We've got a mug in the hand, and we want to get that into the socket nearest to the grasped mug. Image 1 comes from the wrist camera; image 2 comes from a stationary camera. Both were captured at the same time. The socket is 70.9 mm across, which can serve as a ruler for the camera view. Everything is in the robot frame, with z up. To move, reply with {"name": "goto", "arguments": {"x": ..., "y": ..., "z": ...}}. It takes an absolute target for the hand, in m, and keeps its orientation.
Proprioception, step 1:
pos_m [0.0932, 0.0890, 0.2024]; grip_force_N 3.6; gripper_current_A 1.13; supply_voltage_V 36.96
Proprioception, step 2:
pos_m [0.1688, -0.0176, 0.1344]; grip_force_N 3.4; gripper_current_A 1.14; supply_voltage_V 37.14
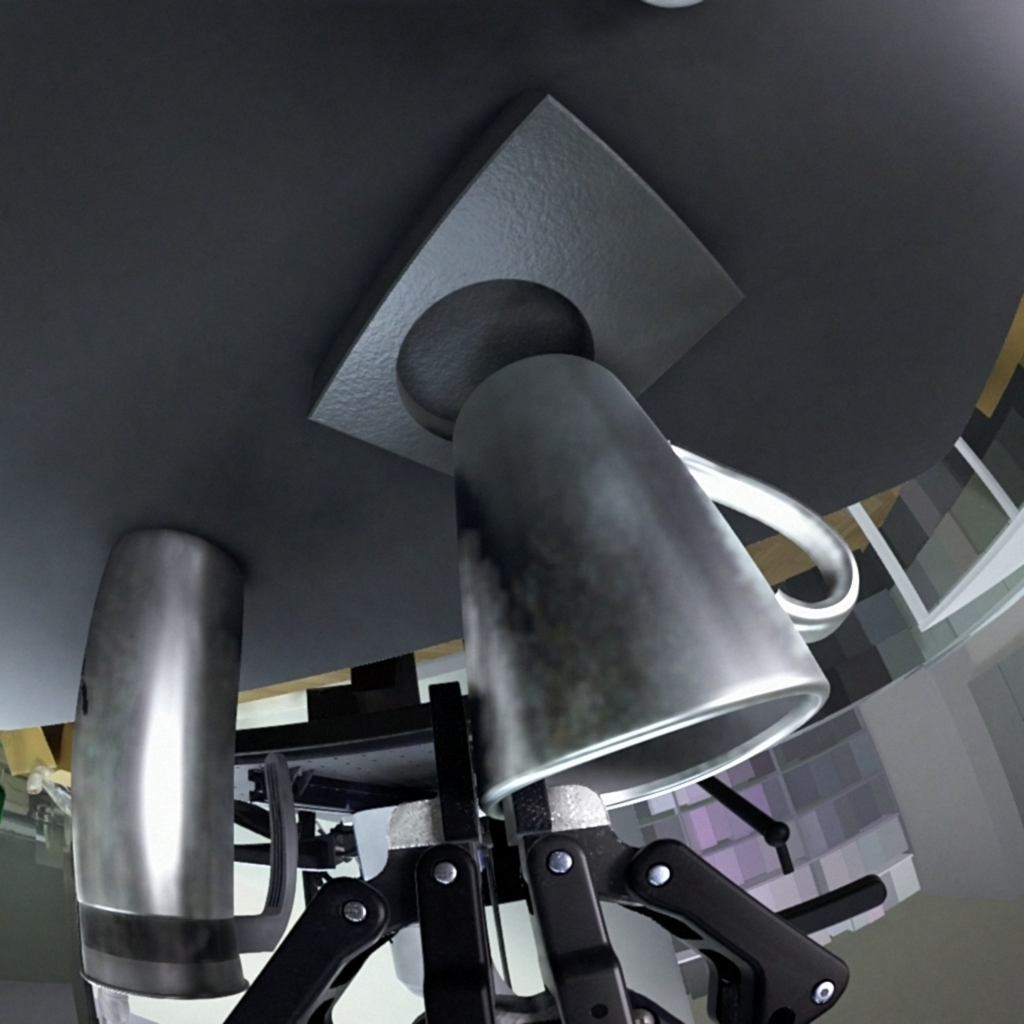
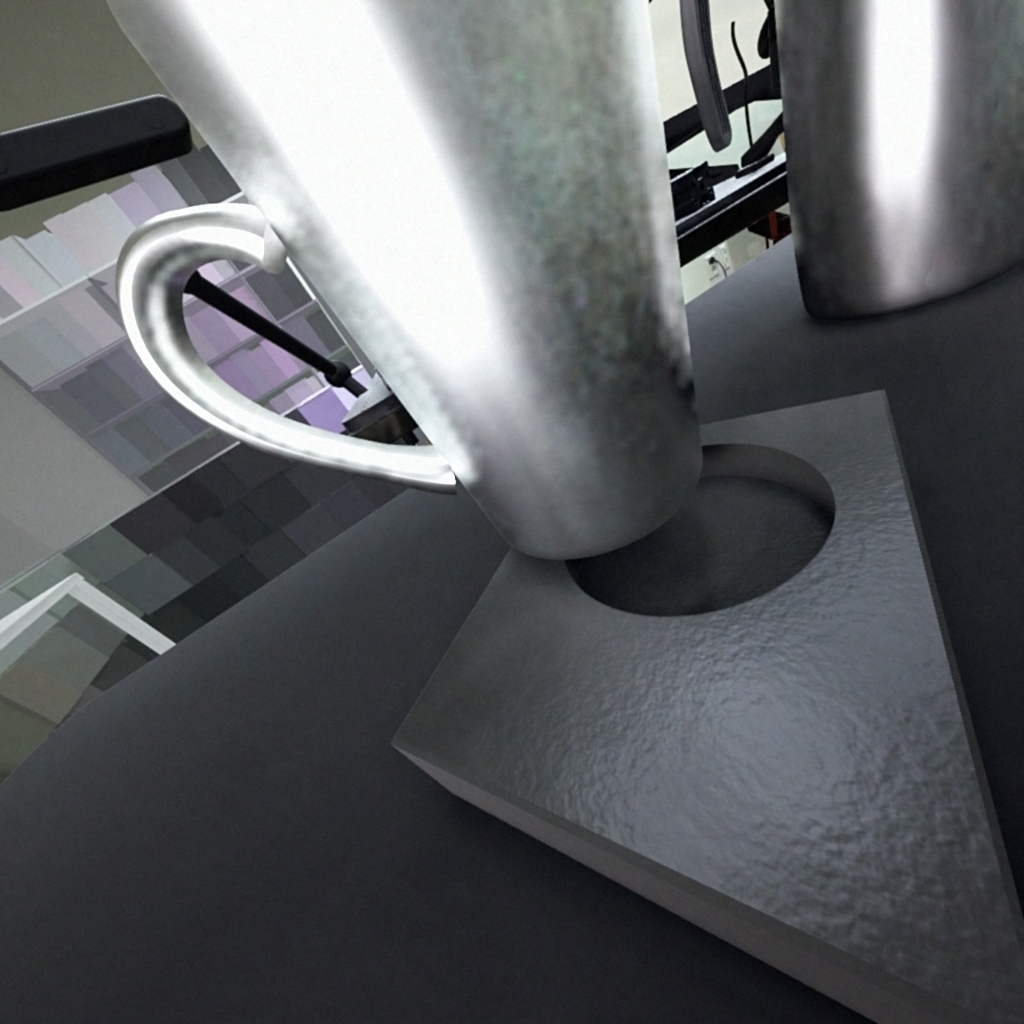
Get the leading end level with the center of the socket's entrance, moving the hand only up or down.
{"name": "goto", "arguments": {"x": 0.1688, "y": -0.0176, "z": 0.1262}}
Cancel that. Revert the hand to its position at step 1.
{"name": "goto", "arguments": {"x": 0.0932, "y": 0.0890, "z": 0.2024}}
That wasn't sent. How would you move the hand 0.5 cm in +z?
{"name": "goto", "arguments": {"x": 0.1688, "y": -0.0176, "z": 0.1394}}
